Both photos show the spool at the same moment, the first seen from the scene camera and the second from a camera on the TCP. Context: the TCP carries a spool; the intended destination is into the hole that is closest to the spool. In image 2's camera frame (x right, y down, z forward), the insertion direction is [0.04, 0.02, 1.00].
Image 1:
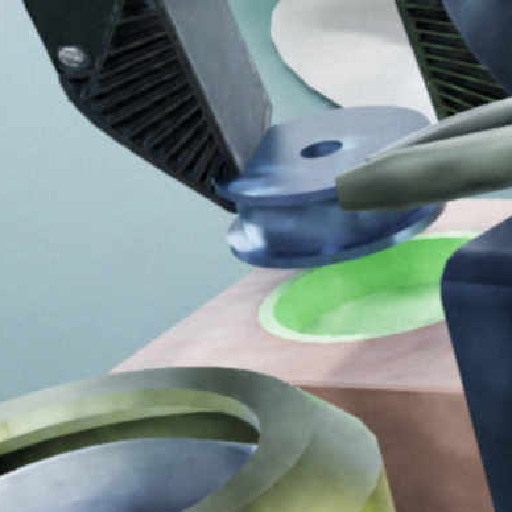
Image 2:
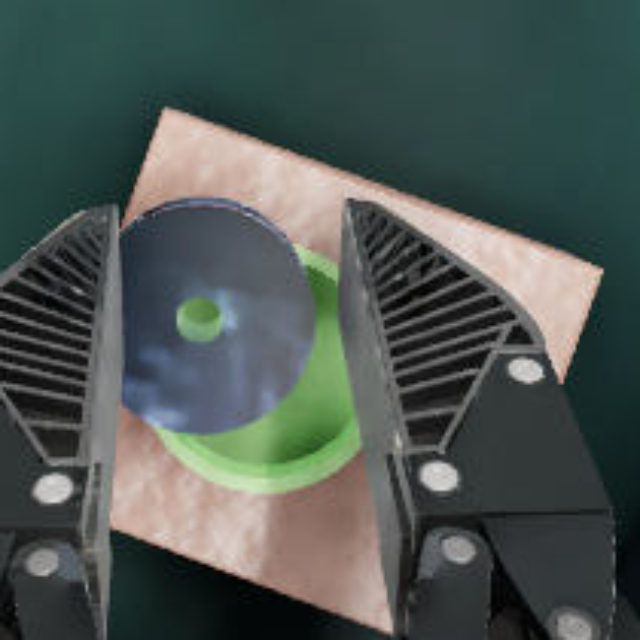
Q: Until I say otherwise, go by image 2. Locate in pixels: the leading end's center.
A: [202, 303]

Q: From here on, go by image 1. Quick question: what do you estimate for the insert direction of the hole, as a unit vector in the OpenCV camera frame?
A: [0.22, 0.90, 0.37]

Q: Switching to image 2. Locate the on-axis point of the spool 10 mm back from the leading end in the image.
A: [200, 314]

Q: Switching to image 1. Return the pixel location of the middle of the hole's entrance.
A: [391, 285]

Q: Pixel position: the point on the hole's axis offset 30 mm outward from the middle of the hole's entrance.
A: [353, 128]

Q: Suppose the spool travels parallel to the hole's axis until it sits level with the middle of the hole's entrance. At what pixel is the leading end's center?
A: [349, 263]

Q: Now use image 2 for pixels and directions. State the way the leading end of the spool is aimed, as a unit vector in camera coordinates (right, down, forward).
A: [0.02, -0.02, 1.00]

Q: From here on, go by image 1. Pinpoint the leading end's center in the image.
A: [338, 221]

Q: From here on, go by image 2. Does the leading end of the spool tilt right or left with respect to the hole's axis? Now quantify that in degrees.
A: 1 degree left

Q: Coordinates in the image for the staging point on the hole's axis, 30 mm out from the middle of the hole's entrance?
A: [264, 407]

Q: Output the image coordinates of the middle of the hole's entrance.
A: [263, 366]

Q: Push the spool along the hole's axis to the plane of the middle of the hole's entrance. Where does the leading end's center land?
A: [204, 296]

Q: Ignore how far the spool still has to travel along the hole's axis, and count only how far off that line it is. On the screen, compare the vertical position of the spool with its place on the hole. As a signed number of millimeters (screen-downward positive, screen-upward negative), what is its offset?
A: -13.7 mm

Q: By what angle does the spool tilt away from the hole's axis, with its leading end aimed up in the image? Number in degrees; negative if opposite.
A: +2

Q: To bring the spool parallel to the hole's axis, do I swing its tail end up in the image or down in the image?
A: Up

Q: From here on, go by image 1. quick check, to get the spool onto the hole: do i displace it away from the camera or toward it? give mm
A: toward the camera, 16.6 mm
